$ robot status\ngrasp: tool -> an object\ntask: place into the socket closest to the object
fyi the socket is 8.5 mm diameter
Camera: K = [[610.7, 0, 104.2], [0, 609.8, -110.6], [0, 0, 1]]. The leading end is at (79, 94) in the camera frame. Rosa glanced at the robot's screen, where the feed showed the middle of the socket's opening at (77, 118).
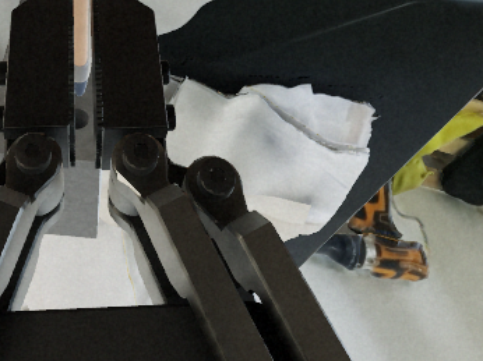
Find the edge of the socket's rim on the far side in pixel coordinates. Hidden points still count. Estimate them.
(77, 108)

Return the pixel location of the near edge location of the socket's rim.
(77, 129)

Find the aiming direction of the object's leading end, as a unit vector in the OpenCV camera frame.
[-0.03, 0.80, 0.60]

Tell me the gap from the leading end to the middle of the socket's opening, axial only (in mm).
17.2

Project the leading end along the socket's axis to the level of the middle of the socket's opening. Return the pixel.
(78, 127)

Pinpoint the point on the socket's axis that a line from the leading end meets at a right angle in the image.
(77, 86)

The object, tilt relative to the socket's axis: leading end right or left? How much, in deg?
0°

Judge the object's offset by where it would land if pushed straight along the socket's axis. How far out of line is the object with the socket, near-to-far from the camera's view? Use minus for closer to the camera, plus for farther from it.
-3.6 mm

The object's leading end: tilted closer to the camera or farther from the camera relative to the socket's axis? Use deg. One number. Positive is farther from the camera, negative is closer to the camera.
5

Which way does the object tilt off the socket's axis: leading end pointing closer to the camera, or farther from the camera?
Farther
